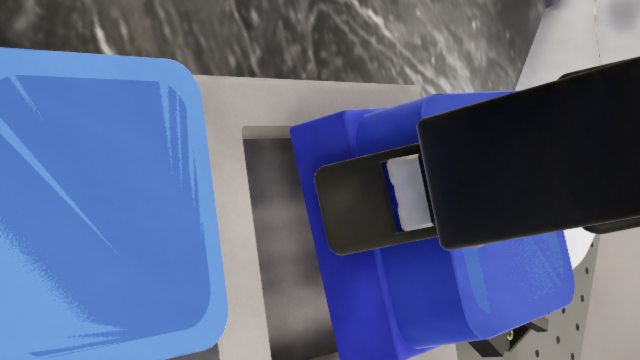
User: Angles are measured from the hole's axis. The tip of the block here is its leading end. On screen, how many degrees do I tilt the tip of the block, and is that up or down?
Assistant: 4°, up

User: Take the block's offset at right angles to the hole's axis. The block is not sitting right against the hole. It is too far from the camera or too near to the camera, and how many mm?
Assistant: Too far from the camera, by 13.1 mm.

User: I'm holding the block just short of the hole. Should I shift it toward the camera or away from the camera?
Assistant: I should shift it toward the camera.

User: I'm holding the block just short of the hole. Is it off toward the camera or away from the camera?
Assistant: It's off away from the camera.

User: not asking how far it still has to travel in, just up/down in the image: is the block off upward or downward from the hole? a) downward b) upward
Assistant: b

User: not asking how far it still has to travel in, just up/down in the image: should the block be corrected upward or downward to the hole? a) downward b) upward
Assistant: a

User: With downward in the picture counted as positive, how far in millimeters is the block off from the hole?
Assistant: -1.4 mm

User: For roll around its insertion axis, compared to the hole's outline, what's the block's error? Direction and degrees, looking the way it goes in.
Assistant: Counterclockwise 2°

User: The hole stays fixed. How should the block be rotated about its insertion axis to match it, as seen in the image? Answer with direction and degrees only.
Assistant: clockwise 2 degrees

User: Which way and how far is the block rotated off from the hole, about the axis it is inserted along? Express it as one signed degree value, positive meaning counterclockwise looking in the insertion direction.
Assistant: +2°
